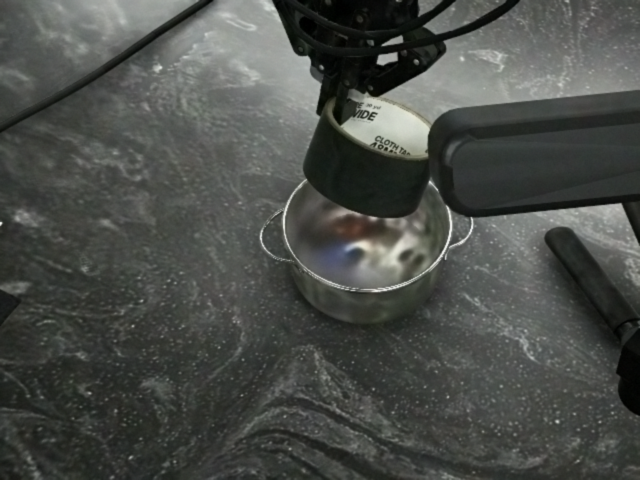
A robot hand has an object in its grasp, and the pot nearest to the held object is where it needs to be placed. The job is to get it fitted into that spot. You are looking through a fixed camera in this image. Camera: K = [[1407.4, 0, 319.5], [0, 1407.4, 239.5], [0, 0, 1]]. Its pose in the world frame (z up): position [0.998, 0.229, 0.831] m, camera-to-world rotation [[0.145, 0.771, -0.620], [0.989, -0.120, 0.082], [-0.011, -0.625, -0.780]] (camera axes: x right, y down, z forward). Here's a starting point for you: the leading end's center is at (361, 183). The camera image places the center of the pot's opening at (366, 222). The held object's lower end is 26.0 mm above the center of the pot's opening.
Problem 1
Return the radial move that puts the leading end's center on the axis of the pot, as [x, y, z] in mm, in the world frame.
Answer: [15.5, 1.6, 0.0]
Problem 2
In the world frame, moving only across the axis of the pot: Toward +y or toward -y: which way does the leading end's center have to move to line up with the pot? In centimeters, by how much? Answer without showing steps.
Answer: +y, 0.2 cm
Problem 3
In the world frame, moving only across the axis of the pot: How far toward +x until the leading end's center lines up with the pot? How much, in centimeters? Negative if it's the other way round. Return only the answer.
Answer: 1.6
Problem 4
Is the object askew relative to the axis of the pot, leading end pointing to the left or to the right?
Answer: left
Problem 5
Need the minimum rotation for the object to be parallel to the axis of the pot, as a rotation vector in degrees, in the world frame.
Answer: [21, 16, 0]
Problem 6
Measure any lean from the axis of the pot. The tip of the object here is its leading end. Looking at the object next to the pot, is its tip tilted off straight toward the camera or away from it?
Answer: Its tip is tilted off toward the camera.
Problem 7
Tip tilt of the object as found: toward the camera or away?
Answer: As found, the tip is tilted 20° toward the camera.
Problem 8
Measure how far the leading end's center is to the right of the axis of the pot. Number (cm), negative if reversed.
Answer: -0.4
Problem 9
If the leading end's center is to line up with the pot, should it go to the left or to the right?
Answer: right
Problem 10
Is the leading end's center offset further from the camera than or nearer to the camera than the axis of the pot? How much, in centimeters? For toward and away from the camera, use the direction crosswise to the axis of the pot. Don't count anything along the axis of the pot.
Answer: further, 1.5 cm
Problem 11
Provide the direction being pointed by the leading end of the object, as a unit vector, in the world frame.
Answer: [0.26, -0.36, -0.90]
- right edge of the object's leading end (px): (419, 200)
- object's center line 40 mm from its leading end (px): (379, 135)
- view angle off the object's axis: 62 deg
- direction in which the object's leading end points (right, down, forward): [-0.30, 0.81, 0.51]
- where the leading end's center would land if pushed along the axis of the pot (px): (361, 206)
